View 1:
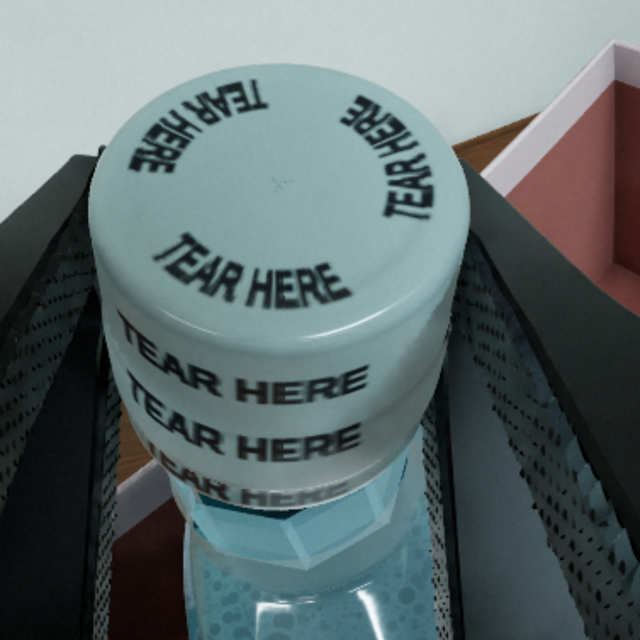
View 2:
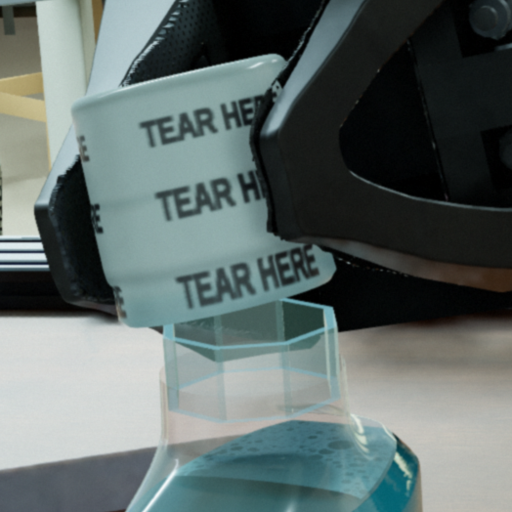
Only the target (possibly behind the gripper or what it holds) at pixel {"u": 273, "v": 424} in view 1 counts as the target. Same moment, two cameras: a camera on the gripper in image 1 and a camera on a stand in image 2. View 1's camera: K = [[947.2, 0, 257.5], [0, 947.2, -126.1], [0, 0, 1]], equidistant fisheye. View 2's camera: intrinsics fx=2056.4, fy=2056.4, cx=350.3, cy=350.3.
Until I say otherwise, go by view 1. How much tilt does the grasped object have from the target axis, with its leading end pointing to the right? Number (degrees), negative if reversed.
-11
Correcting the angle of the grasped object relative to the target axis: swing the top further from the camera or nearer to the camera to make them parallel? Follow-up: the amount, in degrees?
8 degrees further
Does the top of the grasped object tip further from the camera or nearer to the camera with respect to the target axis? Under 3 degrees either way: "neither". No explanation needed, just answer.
nearer
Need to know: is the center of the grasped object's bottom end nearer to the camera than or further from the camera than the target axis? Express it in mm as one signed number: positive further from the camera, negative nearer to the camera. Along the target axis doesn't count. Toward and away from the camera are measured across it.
+3
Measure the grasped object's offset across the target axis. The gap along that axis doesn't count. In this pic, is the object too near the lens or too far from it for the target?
Too far
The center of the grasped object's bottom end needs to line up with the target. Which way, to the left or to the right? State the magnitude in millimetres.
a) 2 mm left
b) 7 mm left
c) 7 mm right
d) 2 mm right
a
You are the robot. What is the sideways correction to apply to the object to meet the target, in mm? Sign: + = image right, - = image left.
-2 mm
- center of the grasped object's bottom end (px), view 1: (275, 378)
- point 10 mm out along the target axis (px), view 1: (251, 376)
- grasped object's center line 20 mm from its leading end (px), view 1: (277, 271)
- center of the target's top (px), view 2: (249, 322)
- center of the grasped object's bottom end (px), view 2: (229, 301)
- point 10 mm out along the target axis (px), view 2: (244, 254)
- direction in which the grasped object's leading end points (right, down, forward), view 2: [0.22, 0.97, 0.13]
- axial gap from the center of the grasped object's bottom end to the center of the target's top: 4 mm
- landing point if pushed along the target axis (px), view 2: (231, 328)
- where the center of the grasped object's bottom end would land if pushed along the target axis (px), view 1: (283, 397)
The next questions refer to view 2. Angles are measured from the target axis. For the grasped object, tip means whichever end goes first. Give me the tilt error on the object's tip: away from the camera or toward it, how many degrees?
Toward the camera, 10°
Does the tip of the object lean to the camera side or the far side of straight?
It leans to the camera side, by 10°.
